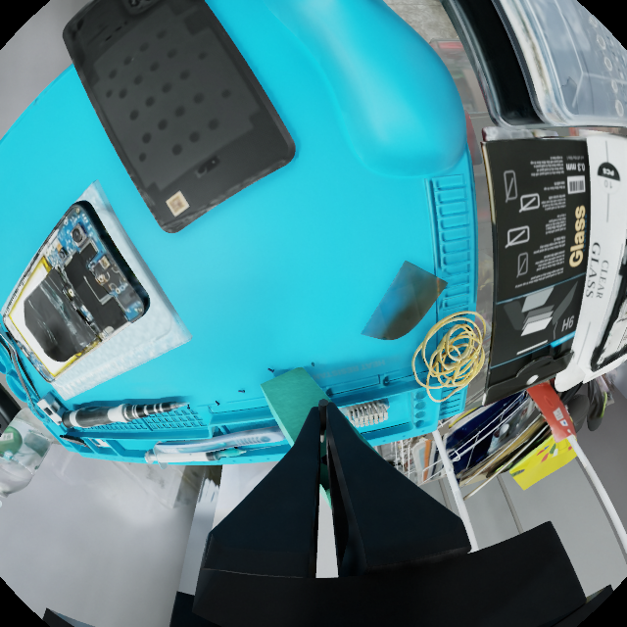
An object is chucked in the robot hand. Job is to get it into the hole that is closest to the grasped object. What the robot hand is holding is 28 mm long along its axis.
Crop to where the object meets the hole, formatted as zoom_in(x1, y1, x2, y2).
zoom_in(260, 380, 360, 480)
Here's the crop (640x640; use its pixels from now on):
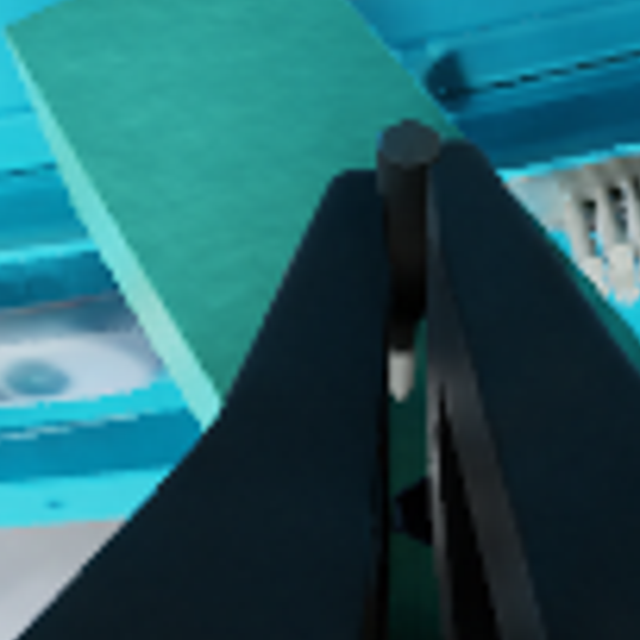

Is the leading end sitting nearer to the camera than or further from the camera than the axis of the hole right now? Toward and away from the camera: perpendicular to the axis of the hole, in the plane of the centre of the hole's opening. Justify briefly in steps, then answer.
Leading end at (400, 395), hole at (429, 510)
Gap along the axis ≈ 1.2 mm
Pushed straight in, it lands at (403, 404)
Its miss has a component of 108.9 px further from the camera
Scale that way ≈ 11.72 px/mm
Offset = 108.9 / 11.72 = 9.3 mm
=> further

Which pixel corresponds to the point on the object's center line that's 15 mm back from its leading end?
(405, 268)

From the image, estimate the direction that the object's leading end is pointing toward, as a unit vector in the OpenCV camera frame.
[0.00, 0.86, 0.50]

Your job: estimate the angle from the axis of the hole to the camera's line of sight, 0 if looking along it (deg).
31

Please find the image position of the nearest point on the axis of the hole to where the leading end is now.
(426, 501)

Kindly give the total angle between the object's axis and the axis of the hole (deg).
10
